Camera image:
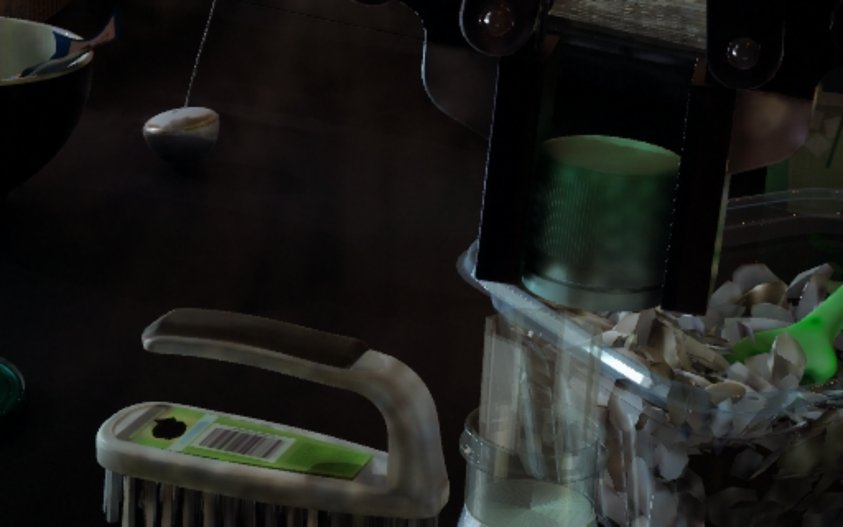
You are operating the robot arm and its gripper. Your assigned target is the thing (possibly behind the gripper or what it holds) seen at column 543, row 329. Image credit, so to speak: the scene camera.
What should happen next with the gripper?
Move the held cap 0.81 cm left. Then push it straight on.
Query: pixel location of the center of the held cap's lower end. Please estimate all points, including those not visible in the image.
(596, 286)
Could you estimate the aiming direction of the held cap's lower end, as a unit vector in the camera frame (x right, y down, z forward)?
[-0.08, 0.94, 0.32]
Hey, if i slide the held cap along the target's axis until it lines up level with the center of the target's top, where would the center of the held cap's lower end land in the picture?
(592, 329)
